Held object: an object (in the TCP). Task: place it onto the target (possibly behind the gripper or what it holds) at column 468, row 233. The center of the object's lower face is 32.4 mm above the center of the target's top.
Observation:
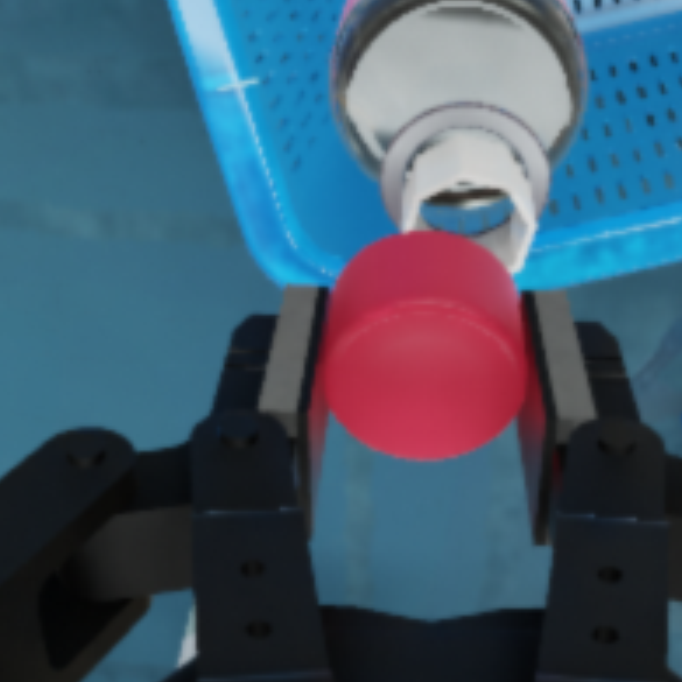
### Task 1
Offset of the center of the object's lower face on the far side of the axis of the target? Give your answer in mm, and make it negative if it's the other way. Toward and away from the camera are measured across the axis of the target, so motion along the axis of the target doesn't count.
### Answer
-3.2
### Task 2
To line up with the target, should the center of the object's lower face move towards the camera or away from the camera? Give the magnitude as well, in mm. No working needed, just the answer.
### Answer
3.2 mm away
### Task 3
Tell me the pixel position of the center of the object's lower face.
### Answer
(425,311)
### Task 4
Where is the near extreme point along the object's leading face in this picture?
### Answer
(421,230)
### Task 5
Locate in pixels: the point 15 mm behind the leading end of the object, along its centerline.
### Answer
(424,366)
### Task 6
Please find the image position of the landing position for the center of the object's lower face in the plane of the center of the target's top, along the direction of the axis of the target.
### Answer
(425,219)
